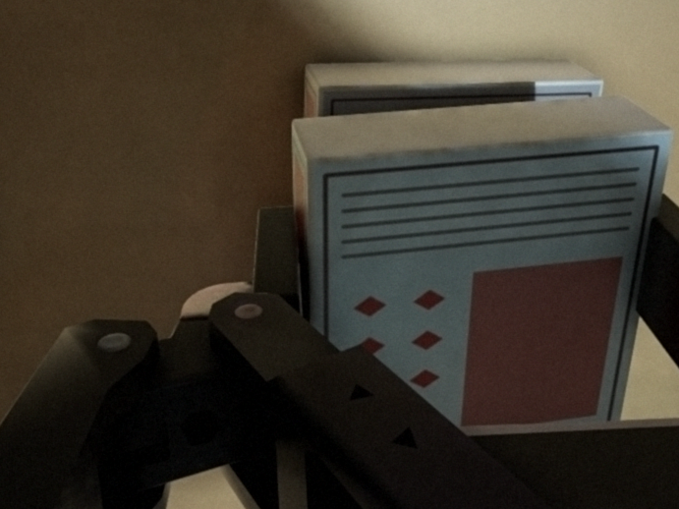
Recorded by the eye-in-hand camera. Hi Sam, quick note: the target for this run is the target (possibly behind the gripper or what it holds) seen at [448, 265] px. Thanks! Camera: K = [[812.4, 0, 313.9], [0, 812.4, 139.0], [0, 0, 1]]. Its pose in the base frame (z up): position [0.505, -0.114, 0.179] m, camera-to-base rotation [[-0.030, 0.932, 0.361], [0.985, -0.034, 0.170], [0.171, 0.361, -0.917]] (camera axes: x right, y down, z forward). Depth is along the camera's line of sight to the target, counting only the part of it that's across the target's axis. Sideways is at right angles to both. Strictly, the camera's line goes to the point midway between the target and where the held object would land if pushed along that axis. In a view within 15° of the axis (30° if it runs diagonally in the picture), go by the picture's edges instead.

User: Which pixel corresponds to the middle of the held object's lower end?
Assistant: (448, 303)
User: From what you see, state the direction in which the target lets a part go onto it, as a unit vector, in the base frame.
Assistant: [0.00, 0.00, -1.00]
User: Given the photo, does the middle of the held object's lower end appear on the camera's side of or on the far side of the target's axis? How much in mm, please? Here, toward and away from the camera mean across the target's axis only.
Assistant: 6 mm to the camera's side
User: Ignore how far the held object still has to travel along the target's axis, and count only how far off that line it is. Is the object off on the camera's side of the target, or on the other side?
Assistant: the camera's side
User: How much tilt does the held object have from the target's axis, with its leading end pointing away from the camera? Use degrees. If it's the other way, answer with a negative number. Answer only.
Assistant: -2
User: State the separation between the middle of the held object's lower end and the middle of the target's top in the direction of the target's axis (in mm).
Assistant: 20
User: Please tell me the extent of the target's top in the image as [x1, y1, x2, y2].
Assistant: [306, 78, 607, 432]
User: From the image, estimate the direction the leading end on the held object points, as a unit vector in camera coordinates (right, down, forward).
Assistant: [-0.17, -0.40, 0.90]
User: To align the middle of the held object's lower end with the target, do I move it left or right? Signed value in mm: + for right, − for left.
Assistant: 4
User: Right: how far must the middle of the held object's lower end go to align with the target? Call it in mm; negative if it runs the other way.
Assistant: 4
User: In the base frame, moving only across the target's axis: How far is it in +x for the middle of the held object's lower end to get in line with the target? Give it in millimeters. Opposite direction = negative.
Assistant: 3
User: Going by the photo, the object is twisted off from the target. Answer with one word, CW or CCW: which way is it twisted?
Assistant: CCW
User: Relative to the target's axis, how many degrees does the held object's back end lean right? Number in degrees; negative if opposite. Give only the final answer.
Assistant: -1
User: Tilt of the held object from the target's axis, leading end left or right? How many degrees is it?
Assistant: 1 degree right
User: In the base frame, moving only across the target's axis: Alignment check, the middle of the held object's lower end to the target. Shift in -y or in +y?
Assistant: +y
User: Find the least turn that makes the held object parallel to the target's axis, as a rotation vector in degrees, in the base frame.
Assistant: [0, -2, 0]
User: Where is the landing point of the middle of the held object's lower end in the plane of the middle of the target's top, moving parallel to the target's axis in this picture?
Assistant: (420, 256)
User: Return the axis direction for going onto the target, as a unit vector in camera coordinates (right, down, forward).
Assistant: [-0.17, -0.36, 0.92]
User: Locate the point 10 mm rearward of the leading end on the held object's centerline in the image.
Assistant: (464, 333)
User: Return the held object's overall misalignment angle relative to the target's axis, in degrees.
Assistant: 2
